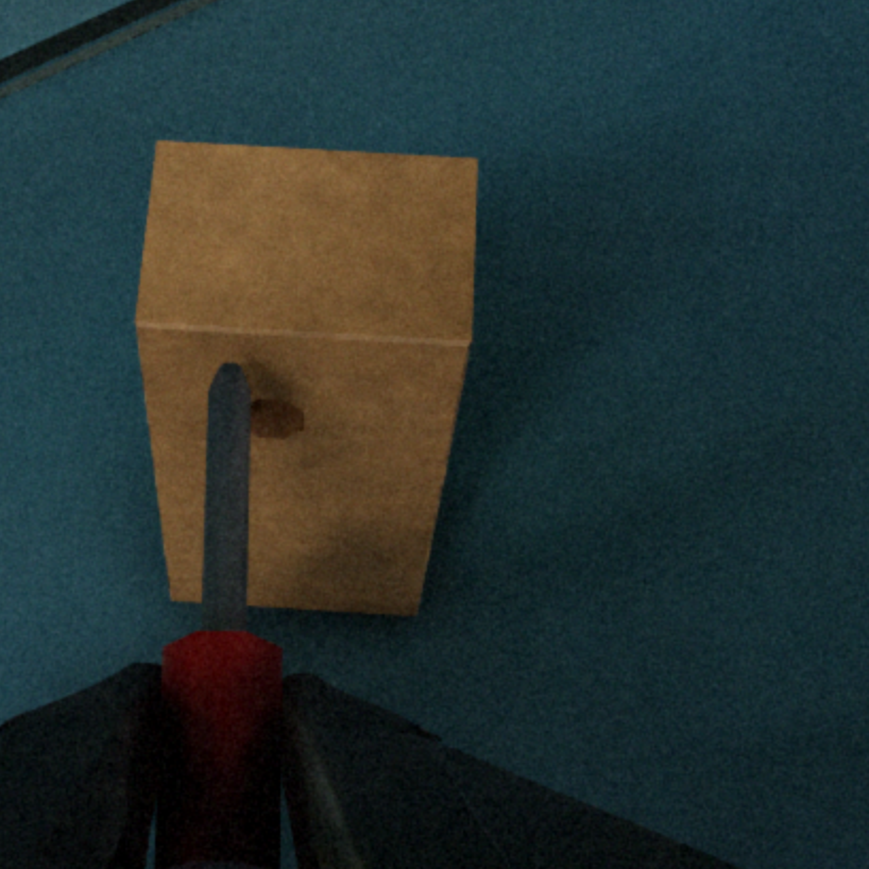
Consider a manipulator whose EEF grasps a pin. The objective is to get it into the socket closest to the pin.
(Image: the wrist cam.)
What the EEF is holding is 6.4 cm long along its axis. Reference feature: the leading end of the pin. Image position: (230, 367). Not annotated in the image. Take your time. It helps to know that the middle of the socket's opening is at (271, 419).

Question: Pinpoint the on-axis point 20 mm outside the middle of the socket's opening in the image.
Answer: (260, 555)

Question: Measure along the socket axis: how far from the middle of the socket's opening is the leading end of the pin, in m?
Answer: 0.004 m

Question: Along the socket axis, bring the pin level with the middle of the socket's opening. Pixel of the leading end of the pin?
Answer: (233, 338)

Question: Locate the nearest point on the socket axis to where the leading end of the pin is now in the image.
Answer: (269, 446)

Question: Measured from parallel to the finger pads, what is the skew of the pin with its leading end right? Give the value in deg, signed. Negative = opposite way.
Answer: -0.2

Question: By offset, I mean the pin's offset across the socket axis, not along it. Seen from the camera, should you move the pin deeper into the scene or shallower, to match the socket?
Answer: Deeper

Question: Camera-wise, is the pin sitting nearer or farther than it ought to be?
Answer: nearer

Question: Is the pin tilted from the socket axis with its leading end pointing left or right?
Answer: Left

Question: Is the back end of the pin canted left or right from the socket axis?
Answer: Right
